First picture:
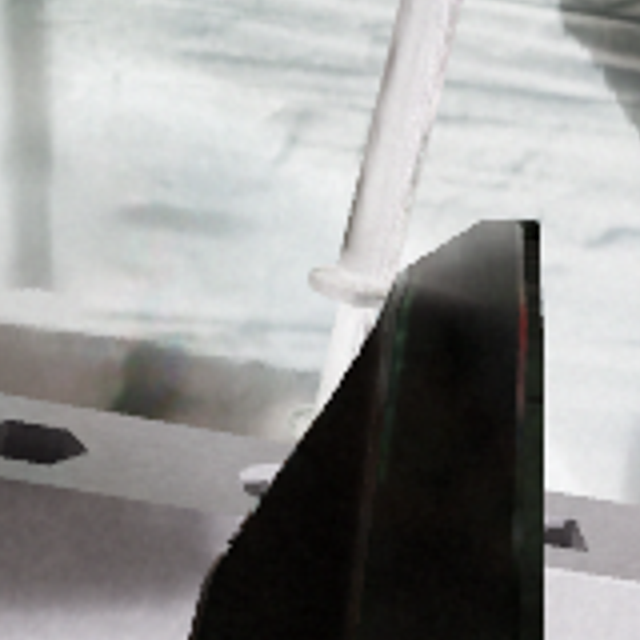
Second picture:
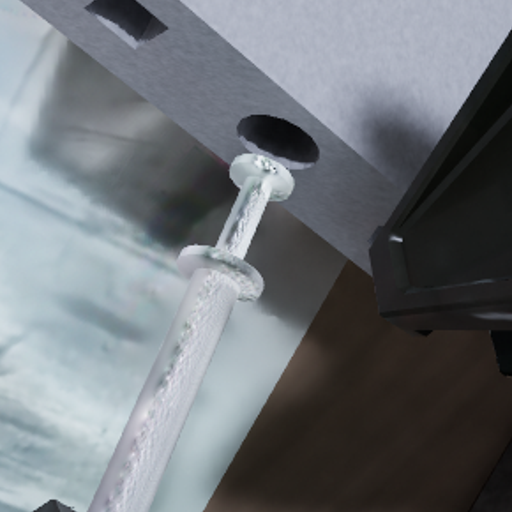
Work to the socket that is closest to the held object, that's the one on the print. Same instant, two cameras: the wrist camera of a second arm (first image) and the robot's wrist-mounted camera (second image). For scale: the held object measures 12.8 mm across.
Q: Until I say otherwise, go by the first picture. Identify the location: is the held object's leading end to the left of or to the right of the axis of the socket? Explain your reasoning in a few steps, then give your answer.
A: Leading end at [327, 432], socket at [295, 487]
Gap along the axis ≈ 8.4 mm
Pushed straight in, it lands at [311, 500]
Its miss has a component of 18.5 px to the right
Scale that way ≈ 8.44 px/mm
Offset = 18.5 / 8.44 = 2.2 mm
So: right
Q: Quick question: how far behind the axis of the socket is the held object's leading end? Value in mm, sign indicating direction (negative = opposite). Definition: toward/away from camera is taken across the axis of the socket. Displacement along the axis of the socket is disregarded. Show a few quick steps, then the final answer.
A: The first picture: leading end at [327, 432], socket at [295, 487]
The second picture: leading end at [263, 174], socket at [277, 142]
Let g be the gap along the axis, d the offset away from the first picture's camera, and s the offset to the right in the first picture
s ≈ 2.2 mm
In the first picture it looks 6.7 mm out along the axis: 0.93 g + 0.36 d = 6.7
In the second picture it looks -0.1 mm across the axis (right is positive): -0.53 d - 0.85 s = -0.1
Solving: g = 8.5 mm, d = -3.3 mm
So: -3.3
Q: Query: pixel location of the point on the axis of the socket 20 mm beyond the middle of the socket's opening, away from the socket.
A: [333, 328]
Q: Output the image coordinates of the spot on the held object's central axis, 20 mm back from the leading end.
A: [366, 270]
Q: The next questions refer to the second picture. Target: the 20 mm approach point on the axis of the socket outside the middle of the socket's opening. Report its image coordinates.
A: [231, 248]
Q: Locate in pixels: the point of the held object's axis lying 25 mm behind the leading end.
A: [201, 316]
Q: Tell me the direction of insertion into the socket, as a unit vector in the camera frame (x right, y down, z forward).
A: [0.37, -0.83, 0.41]
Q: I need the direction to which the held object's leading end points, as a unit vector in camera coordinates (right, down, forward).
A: [0.36, -0.83, 0.43]
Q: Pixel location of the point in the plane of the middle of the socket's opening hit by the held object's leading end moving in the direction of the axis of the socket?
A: [282, 130]
